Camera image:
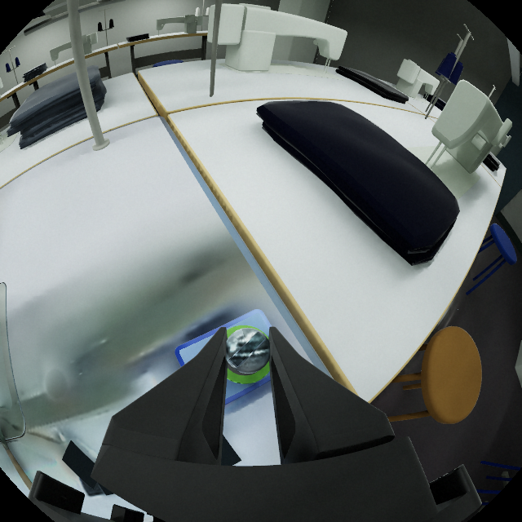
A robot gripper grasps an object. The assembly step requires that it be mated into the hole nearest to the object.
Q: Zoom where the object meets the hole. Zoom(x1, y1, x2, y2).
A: zoom(200, 310, 300, 410)
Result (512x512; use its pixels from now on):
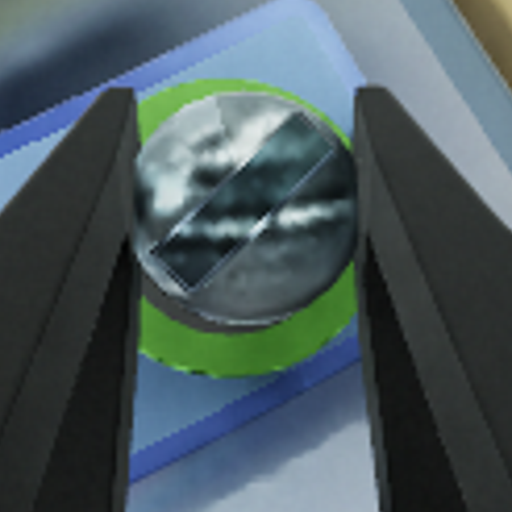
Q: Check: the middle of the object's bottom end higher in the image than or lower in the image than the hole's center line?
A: lower
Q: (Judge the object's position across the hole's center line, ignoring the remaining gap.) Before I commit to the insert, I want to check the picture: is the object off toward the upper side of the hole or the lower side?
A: It's off toward the lower side in the picture.
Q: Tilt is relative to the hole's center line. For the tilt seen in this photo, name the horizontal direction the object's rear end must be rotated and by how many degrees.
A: Right, 5.2°
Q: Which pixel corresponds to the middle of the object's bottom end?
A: (245, 216)
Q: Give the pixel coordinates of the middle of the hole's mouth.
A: (228, 224)
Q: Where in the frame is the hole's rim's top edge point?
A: (230, 130)
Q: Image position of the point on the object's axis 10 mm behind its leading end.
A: (245, 203)
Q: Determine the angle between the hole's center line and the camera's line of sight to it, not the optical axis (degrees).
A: 8.1
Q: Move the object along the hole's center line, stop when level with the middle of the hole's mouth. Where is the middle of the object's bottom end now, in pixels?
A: (229, 238)
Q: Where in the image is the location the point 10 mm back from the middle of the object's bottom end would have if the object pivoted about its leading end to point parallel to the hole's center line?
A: (254, 203)
